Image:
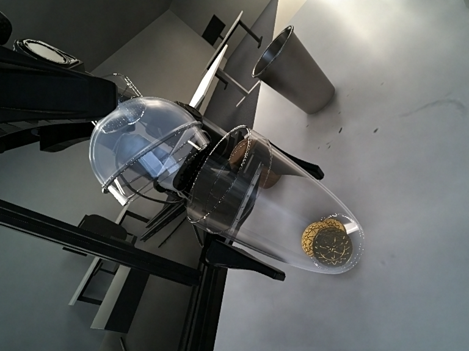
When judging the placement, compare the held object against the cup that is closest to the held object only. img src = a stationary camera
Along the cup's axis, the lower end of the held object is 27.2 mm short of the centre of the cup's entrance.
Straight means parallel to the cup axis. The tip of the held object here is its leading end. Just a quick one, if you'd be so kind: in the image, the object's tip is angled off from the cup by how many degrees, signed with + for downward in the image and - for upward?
+23°

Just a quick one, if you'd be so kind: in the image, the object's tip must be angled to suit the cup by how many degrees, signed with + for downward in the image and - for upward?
-23°

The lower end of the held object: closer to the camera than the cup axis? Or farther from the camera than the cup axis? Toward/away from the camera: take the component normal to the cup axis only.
farther

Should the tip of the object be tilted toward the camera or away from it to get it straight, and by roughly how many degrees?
Away from the camera, 13°

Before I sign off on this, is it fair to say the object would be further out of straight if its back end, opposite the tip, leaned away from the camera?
Yes
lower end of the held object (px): (169, 173)
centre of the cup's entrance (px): (214, 171)
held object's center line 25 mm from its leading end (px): (148, 147)
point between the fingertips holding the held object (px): (123, 108)
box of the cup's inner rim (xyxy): [186, 127, 249, 220]
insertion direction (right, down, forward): [0.79, 0.48, 0.39]
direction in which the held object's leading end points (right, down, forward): [0.60, 0.79, 0.14]
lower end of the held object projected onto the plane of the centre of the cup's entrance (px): (199, 189)
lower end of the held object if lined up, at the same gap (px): (184, 153)
